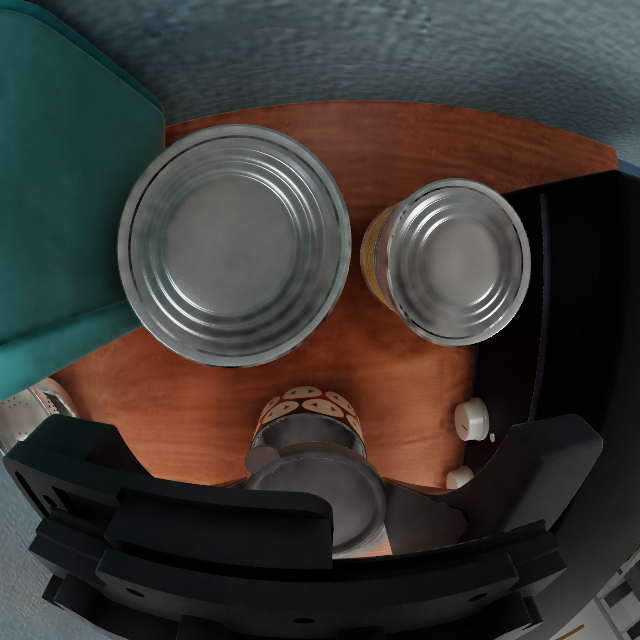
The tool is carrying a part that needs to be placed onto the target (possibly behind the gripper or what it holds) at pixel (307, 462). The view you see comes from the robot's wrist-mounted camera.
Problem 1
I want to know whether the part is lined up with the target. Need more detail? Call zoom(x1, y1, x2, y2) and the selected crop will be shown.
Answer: zoom(180, 350, 410, 580)
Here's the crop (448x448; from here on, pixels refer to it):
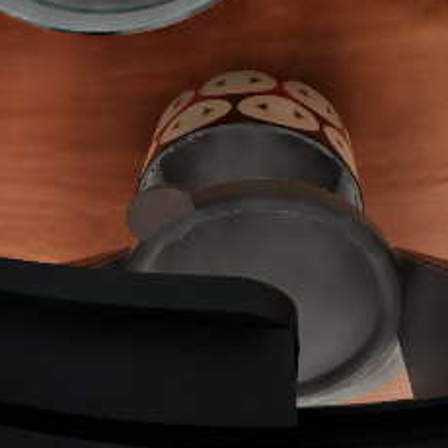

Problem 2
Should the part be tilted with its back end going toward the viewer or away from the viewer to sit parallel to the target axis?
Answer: away

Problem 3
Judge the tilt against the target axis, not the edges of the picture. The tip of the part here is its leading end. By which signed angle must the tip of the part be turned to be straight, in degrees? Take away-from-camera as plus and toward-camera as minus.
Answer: -9°

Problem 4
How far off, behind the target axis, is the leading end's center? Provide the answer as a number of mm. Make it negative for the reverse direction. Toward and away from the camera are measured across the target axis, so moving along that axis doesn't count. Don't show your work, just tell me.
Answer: 4.9

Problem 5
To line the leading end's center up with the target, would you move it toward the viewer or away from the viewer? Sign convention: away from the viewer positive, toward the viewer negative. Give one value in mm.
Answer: -4.9

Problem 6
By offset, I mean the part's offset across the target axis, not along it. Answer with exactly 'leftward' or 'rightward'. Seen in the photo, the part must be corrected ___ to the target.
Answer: leftward

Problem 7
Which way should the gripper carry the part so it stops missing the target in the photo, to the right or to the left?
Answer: It should carry it to the left.
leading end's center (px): [262, 293]
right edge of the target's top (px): [364, 219]
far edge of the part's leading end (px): [259, 385]
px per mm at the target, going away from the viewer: 2.8
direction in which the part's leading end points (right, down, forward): [0.00, -0.06, 1.00]
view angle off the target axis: 39 degrees
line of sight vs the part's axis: 37 degrees
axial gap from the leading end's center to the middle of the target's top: 24.4 mm
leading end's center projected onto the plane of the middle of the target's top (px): [263, 232]
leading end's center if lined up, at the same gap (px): [246, 280]
